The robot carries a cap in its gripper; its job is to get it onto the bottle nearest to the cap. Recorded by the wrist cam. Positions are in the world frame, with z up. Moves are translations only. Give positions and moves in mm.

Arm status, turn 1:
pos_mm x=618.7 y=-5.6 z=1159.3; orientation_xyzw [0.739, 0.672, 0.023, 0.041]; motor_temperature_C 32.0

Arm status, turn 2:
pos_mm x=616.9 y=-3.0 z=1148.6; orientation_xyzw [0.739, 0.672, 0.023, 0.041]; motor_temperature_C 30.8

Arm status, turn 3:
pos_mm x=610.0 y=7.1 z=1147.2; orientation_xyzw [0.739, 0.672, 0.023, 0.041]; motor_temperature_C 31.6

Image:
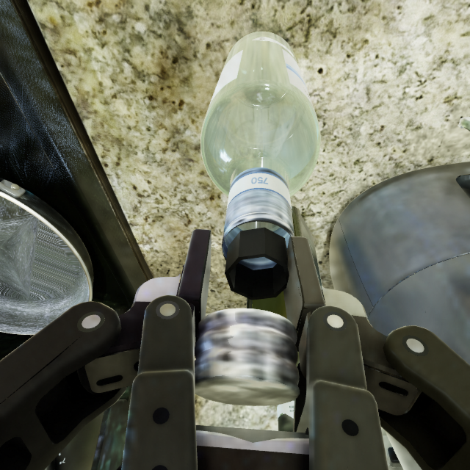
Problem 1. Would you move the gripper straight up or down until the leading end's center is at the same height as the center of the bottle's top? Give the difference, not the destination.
x=0.0 y=0.0 z=-24.5
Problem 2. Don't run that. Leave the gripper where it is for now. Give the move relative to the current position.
x=0.0 y=0.0 z=0.0
